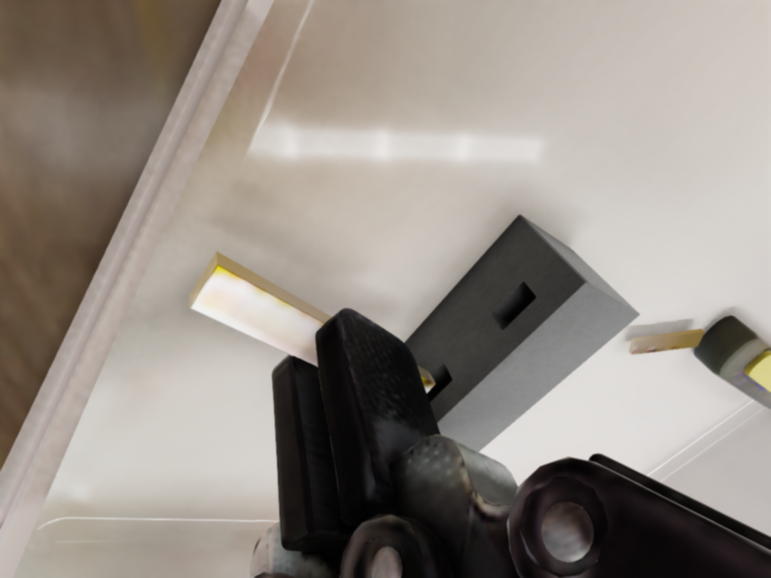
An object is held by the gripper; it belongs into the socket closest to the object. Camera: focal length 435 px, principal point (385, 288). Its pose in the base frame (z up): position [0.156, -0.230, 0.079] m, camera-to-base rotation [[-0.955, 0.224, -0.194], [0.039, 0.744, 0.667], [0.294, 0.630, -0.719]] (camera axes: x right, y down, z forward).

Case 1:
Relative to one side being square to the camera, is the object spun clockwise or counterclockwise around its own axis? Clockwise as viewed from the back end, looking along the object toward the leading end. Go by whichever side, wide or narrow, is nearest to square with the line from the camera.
Clockwise
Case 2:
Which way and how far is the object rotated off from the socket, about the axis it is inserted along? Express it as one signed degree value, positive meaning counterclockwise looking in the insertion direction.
+8°
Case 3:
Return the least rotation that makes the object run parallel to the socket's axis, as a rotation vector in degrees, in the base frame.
[-2, -3, 10]
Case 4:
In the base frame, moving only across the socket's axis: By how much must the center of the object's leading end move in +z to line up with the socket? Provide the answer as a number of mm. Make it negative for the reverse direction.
-2
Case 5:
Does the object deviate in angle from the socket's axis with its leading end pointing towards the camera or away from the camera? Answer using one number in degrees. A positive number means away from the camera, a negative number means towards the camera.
4
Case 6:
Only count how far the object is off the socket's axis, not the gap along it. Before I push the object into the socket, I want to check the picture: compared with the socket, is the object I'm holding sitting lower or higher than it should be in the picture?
lower
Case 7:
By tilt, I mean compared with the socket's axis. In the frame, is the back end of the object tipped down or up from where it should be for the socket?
up
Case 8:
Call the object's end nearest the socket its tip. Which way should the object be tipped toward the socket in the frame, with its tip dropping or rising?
rising
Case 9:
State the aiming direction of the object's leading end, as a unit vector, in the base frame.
[-0.66, 0.75, 0.06]
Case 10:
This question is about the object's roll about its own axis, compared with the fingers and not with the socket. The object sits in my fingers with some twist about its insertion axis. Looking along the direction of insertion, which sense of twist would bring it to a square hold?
Clockwise
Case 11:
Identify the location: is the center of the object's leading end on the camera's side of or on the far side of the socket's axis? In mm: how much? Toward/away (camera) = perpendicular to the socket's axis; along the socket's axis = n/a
0 mm
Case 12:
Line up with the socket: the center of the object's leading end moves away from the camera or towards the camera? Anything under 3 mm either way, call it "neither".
neither
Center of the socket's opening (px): (434, 384)
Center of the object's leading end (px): (420, 392)
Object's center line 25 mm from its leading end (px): (343, 353)
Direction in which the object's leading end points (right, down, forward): [0.67, 0.45, 0.58]
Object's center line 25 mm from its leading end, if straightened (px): (333, 372)
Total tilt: 10°
